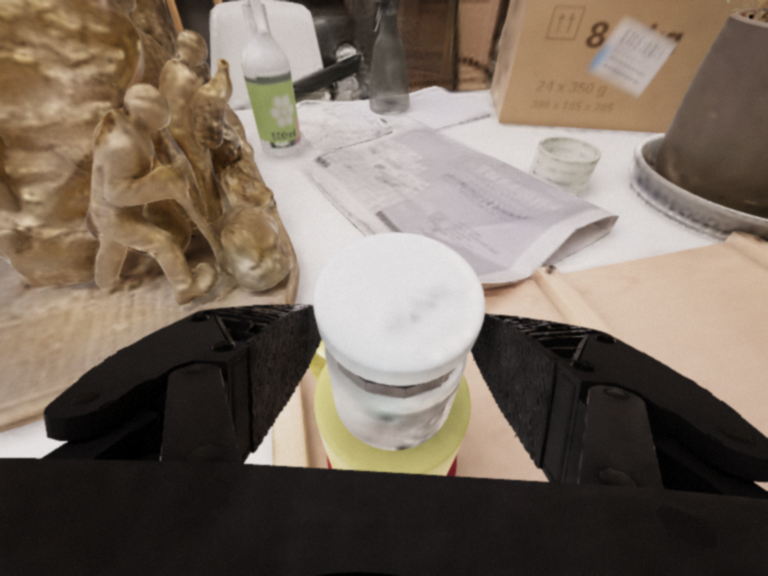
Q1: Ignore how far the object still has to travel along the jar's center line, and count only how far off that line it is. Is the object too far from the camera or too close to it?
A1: Too far from the camera, by 0.8 mm.
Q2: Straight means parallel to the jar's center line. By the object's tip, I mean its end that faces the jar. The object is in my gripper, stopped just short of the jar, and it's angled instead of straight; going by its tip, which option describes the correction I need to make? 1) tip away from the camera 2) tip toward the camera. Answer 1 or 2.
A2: 2
